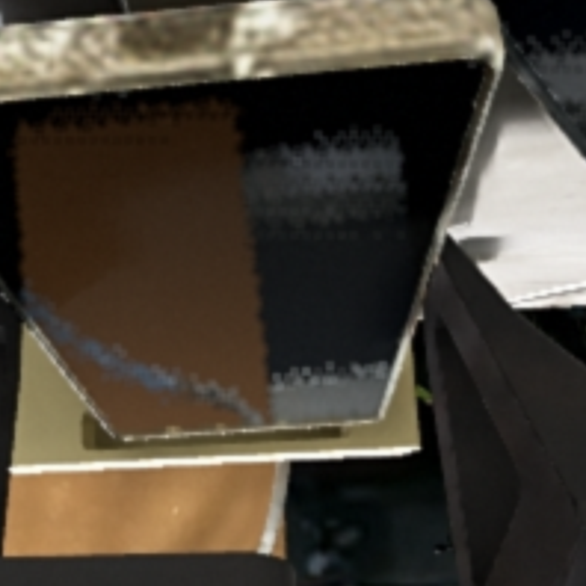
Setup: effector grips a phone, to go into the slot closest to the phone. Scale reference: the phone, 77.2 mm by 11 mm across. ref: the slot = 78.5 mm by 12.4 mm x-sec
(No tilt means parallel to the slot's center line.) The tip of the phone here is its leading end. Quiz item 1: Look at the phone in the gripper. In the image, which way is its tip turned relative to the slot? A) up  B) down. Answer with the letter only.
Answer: B
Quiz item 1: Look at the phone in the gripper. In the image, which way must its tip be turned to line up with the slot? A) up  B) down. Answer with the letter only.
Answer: A
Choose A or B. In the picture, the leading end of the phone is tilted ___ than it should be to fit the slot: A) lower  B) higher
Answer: A
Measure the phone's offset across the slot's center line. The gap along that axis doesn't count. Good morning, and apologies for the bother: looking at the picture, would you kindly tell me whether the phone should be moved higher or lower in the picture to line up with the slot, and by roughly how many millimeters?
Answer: Lower, by 1.8 mm
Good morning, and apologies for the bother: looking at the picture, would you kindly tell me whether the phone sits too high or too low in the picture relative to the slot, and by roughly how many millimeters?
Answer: Too high, by 1.8 mm
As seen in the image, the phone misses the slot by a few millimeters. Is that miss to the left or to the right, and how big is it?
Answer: To the right, 9.2 mm
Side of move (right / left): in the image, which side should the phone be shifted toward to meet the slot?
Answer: Left
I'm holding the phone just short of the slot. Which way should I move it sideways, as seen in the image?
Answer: Left.
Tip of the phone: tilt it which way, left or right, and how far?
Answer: 3° to the left
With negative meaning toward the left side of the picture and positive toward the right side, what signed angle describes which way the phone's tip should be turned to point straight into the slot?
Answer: -3°
